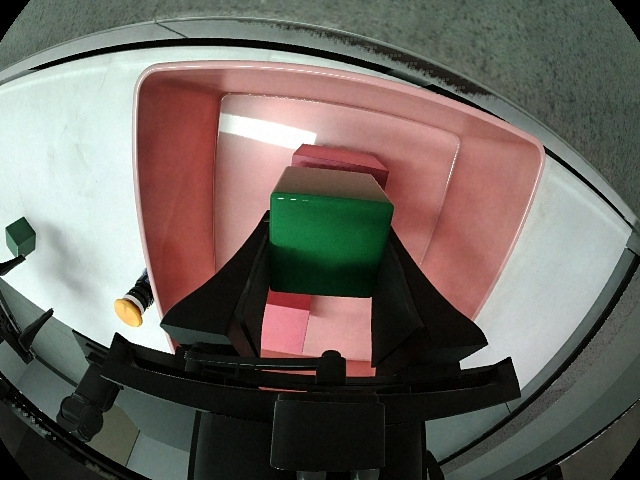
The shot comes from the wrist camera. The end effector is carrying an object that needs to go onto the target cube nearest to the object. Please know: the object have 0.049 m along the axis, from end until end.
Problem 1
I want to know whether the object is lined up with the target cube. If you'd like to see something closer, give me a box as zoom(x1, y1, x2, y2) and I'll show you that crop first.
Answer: zoom(240, 120, 430, 310)
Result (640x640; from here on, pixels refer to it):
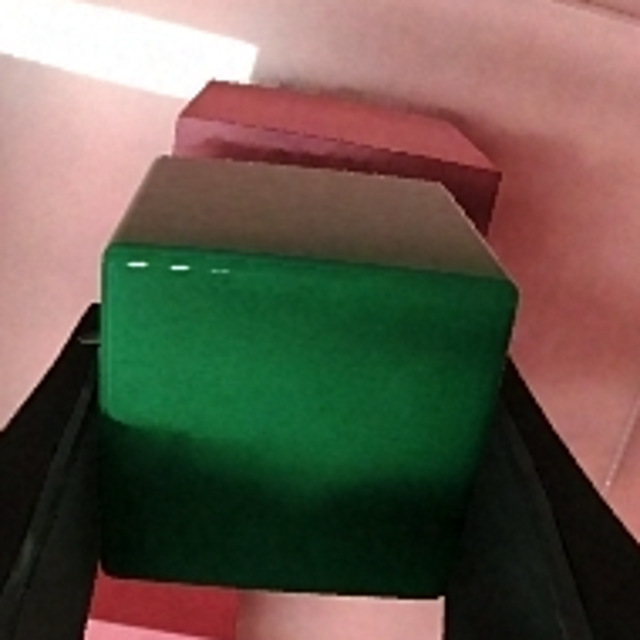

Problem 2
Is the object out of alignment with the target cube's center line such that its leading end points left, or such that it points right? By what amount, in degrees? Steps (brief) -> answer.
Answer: Leading end at (286, 300)
30 mm back along its center line: (291, 379)
If it were straight, that would be at (286, 373)
The difference has a component of 4.1 px right
At about 7.04 px/mm, that's 4.1 / 7.04 = 0.6 mm
Its tail end leans asin(0.6 / 30) = 1° that way, so its leading end points left
Answer: Left, 1 degree

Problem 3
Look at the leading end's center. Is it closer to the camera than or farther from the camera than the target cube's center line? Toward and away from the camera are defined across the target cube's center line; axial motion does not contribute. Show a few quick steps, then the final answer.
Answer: Leading end at (286, 300), target cube at (313, 293)
Gap along the axis ≈ 12.1 mm
Pushed straight on, it lands at (286, 278)
Its miss has a component of 17.0 px closer to the camera
Scale that way ≈ 5.05 px/mm
Offset = 17.0 / 5.05 = 3.4 mm
Answer: Closer

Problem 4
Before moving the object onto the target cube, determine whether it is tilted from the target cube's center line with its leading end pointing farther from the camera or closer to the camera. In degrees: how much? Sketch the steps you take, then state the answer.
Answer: If it were straight, the object would be seen about 20° from end-on
It's seen about 22° from end-on
Its tail end leans 22 - 20 = 2° farther from the camera, so its leading end points closer to the camera
Answer: Closer, 2 degrees

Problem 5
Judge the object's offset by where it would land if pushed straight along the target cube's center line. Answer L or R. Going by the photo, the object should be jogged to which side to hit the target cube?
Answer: R
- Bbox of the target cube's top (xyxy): [139, 112, 504, 453]
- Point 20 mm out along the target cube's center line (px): (317, 334)
